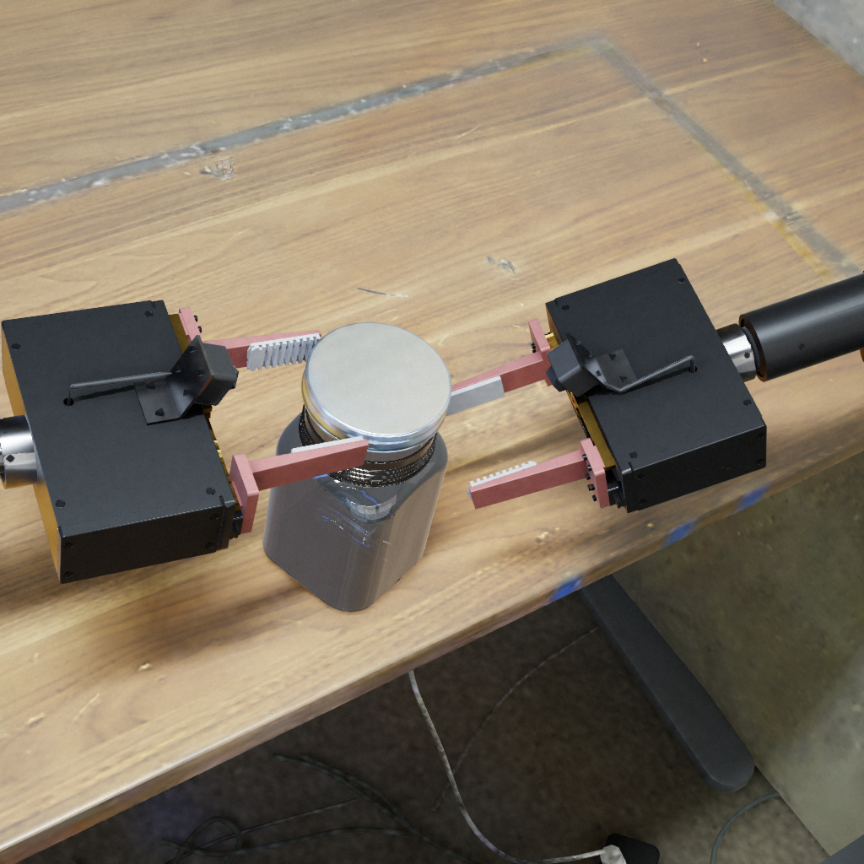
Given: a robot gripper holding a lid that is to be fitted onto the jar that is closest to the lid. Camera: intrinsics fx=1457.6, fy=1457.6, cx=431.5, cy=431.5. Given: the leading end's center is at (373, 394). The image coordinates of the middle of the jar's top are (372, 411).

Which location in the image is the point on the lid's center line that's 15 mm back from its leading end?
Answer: (378, 378)
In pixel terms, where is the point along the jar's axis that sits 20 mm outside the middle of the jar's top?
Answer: (377, 388)
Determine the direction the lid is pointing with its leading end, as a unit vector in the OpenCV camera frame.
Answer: [-0.20, 0.60, 0.77]
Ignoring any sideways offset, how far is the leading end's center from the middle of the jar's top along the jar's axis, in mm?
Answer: 13.8 mm
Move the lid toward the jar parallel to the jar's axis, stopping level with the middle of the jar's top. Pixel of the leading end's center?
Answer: (370, 411)
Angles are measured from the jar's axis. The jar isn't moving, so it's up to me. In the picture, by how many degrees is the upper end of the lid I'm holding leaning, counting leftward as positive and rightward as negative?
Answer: -2°
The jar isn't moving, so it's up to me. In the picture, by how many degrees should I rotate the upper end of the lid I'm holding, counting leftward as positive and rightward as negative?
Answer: 2°
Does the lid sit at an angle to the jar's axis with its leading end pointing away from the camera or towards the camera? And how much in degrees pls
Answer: away, 3°
